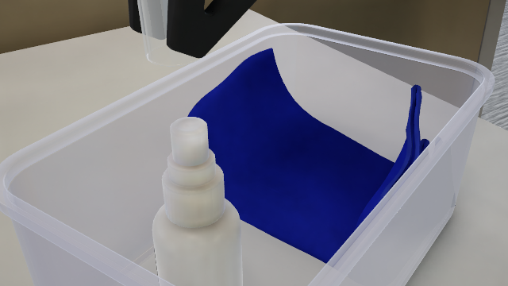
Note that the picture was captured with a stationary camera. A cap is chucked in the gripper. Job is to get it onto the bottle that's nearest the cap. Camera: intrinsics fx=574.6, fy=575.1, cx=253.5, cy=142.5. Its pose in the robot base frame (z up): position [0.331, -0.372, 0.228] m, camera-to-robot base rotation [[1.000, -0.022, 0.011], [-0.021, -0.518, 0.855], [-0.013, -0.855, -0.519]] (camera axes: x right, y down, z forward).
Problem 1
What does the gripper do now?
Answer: Move the cap 2.1 mm to the right and 7.9 mm nearer to the camera. Then slide it straight on.
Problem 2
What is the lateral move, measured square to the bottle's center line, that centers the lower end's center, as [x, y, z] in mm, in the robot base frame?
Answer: [3.0, -7.5, 0.0]
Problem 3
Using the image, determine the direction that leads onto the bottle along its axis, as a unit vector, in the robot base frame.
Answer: [0.00, 0.00, -1.00]
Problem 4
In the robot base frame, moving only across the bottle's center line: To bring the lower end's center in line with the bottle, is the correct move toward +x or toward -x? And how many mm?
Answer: +x, 3.0 mm
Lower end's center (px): (176, 54)
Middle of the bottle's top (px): (188, 124)
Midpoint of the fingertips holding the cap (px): (164, 44)
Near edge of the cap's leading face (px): (177, 66)
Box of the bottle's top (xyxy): [169, 115, 207, 134]
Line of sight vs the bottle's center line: 61°
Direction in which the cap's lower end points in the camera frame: [0.04, 0.85, 0.53]
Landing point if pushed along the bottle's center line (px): (181, 114)
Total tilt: 2°
